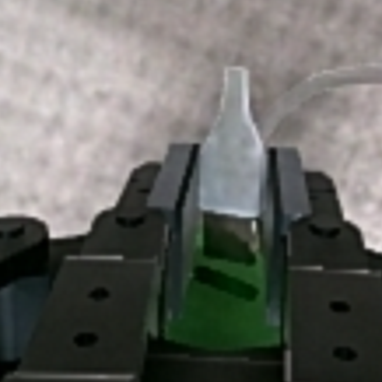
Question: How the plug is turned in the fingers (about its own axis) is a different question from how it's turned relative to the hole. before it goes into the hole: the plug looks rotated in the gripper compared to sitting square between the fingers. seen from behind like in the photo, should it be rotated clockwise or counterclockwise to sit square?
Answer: counterclockwise
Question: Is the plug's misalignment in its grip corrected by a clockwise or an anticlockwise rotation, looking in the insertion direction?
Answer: Anticlockwise
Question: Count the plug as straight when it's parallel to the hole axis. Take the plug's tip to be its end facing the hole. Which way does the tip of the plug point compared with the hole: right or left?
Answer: Right
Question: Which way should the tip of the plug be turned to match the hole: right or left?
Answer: Left
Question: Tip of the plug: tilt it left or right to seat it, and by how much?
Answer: Left by 14°
